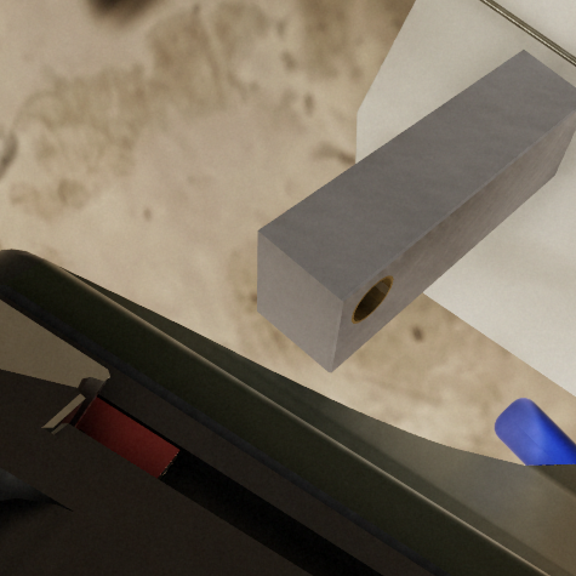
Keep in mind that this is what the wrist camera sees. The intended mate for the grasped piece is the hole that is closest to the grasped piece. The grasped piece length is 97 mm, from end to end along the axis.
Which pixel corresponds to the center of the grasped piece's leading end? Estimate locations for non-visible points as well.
(505, 409)
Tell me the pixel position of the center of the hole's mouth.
(372, 299)
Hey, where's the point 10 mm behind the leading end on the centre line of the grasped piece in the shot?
(541, 444)
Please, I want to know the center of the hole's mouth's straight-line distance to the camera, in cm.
16.3 cm
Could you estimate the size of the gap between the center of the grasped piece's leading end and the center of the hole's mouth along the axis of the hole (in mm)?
34 mm
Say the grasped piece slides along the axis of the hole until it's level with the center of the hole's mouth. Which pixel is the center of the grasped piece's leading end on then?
(375, 302)
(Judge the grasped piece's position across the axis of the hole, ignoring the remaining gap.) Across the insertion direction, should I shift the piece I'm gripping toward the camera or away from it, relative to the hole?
I should shift it toward the camera.
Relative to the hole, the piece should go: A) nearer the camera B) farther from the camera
A
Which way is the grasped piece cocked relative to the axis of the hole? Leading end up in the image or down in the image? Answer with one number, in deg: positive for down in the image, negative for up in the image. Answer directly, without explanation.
-4
